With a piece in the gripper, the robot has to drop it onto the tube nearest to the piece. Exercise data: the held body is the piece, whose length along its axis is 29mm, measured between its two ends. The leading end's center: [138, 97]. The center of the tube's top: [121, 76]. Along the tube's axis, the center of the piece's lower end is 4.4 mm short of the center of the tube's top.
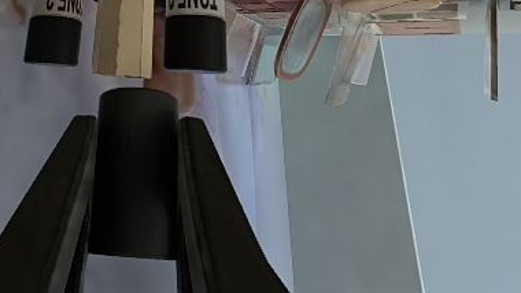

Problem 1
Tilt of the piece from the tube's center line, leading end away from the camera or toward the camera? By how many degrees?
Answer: away, 14°
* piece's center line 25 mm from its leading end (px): [133, 230]
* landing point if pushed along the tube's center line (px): [139, 77]
